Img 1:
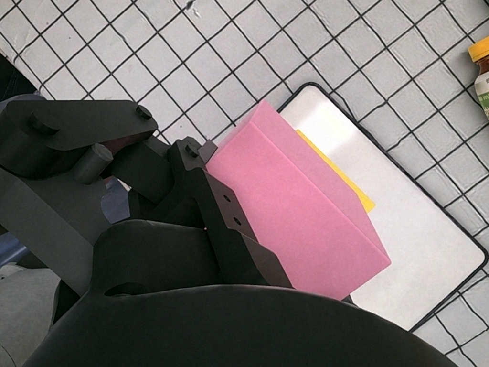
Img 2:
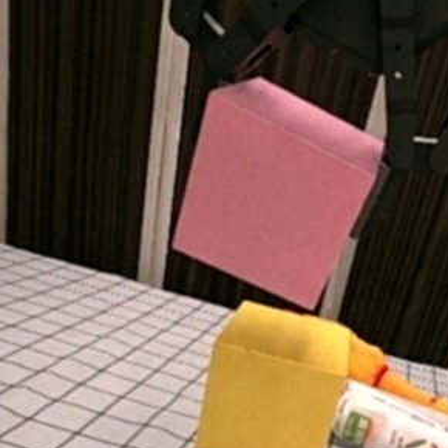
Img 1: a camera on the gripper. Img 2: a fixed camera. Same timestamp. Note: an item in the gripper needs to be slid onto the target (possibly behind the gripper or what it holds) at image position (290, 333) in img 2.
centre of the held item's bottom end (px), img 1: (263, 192)
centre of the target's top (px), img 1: (298, 205)
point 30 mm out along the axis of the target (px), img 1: (301, 211)
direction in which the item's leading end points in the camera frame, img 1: [0.11, -0.32, 0.94]
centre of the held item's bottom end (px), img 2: (263, 251)
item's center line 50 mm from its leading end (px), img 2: (296, 161)
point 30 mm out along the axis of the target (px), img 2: (302, 285)
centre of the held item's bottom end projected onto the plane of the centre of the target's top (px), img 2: (247, 326)
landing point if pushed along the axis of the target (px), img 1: (264, 186)
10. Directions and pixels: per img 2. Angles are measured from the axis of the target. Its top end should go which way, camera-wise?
Away from the camera.
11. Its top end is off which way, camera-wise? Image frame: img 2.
Toward the camera.
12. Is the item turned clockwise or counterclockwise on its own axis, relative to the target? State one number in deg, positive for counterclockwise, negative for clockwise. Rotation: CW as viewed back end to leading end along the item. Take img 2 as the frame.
-1
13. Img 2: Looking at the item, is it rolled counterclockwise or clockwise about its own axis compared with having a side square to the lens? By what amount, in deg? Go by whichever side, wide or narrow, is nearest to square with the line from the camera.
clockwise, 6 degrees
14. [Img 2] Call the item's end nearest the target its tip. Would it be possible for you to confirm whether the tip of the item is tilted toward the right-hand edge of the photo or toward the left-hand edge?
It is tilted toward the left-hand edge.
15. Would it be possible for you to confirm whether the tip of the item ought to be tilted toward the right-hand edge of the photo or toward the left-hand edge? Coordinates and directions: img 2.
It ought to be tilted toward the right-hand edge.
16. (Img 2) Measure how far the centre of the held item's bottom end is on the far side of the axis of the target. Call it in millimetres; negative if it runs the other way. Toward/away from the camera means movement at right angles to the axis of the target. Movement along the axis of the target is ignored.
-4
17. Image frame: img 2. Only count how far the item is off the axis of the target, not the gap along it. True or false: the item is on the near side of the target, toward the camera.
True
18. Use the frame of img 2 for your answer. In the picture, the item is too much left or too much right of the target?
Too much left
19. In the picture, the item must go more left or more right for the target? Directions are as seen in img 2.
More right
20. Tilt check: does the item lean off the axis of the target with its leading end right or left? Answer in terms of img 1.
right
